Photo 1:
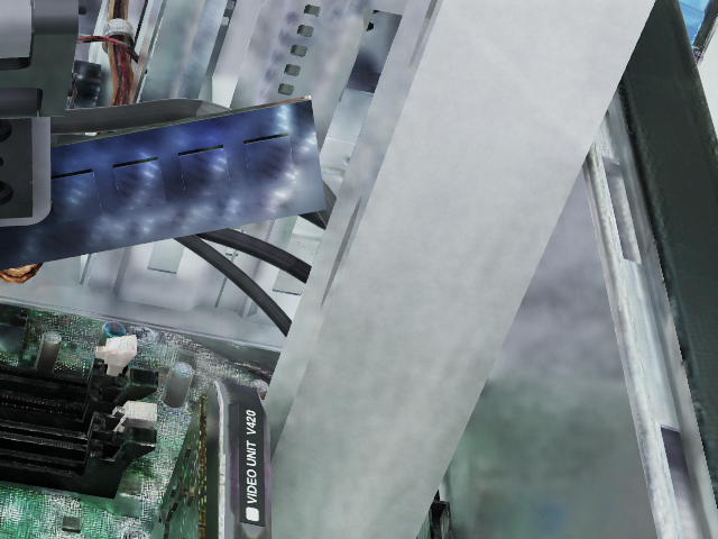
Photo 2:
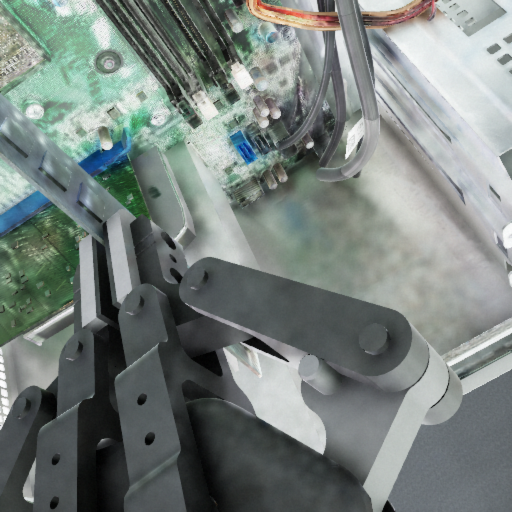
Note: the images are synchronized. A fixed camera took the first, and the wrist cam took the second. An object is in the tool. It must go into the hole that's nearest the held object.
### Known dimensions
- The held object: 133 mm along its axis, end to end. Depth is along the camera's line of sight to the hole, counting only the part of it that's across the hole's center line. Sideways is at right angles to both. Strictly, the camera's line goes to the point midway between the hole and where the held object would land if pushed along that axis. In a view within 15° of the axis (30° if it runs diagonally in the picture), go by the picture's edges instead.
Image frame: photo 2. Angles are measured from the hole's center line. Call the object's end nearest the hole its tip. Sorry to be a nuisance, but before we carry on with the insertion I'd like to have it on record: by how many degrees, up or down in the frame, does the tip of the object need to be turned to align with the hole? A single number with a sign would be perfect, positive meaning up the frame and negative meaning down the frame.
+3.0°
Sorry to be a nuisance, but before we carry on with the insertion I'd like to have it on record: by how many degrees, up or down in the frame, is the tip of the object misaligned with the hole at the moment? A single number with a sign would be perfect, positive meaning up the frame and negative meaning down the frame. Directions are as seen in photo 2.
-3.0°
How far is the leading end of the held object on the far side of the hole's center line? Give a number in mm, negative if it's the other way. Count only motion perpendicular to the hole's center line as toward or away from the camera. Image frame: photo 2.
-19.0
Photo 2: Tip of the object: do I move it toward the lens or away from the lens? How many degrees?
Away from the lens, 22.7°
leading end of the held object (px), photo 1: (318, 153)
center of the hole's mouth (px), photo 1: (340, 252)
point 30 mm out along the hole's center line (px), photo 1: (201, 226)
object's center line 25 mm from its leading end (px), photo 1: (200, 175)
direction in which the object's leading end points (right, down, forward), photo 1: [0.98, -0.19, 0.07]
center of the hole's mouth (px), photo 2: (224, 338)
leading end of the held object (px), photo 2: (254, 348)
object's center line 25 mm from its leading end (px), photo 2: (211, 310)
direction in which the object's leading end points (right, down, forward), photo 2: [0.60, 0.61, 0.51]
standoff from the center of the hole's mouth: 8.7 mm
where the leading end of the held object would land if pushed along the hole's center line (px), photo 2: (263, 355)
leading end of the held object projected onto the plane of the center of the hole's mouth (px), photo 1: (358, 161)
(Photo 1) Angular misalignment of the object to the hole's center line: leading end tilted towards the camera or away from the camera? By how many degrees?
7.8 degrees towards
